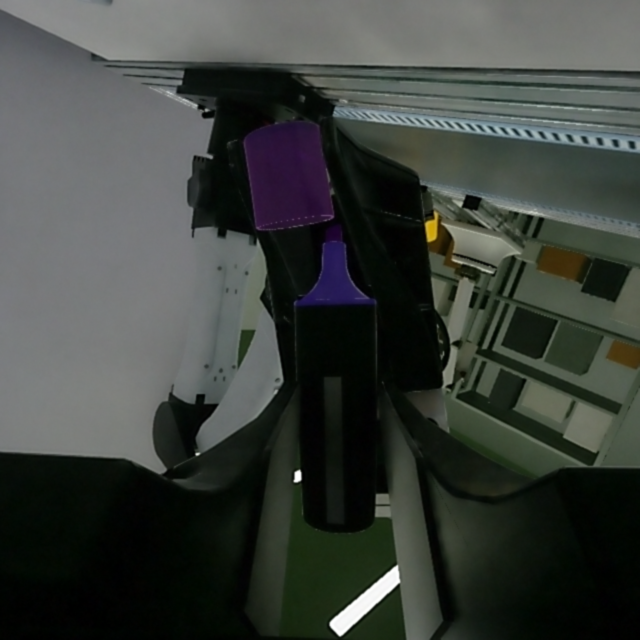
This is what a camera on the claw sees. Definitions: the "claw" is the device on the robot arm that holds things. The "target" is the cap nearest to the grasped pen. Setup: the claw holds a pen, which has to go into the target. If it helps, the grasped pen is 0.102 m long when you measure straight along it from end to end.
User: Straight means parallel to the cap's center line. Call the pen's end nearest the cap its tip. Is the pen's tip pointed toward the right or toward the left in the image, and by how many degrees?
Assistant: Toward the right, 7.4°
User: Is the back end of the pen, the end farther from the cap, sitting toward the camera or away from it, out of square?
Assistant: Toward the camera
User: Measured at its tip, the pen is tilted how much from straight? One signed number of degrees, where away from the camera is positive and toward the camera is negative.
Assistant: +5.2°
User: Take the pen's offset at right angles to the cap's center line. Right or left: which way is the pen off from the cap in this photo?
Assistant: It's off to the right.
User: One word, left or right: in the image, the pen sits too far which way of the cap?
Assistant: right
